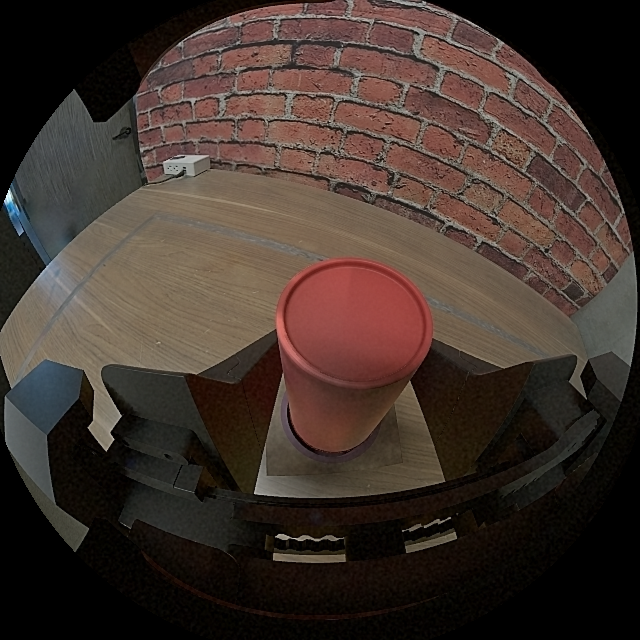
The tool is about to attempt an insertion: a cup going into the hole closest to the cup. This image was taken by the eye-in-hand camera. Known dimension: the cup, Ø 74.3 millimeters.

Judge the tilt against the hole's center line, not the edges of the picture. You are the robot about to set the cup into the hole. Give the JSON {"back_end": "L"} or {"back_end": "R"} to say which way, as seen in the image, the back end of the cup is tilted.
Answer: {"back_end": "L"}
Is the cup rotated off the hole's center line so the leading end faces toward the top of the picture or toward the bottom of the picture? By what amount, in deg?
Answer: 0°
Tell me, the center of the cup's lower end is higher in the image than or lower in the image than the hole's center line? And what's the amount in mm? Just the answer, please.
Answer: 0.6 mm higher
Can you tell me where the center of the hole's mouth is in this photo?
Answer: (333, 411)
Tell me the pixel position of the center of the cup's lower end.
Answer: (334, 409)
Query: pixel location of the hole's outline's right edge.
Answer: (376, 411)
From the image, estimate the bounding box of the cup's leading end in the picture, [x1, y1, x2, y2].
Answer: [290, 369, 377, 452]
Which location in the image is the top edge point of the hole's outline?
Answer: (332, 370)
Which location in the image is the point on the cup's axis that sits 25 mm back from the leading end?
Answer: (336, 402)
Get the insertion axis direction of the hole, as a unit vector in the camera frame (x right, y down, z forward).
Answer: [-0.16, 0.56, 0.81]
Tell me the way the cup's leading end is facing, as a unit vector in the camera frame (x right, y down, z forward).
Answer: [0.00, 0.57, 0.82]
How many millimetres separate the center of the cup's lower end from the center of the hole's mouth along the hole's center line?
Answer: Unclear from this far: probably 0 to 22 mm. A closer look would help.
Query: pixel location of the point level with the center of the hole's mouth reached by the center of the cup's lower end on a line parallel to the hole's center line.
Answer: (332, 411)
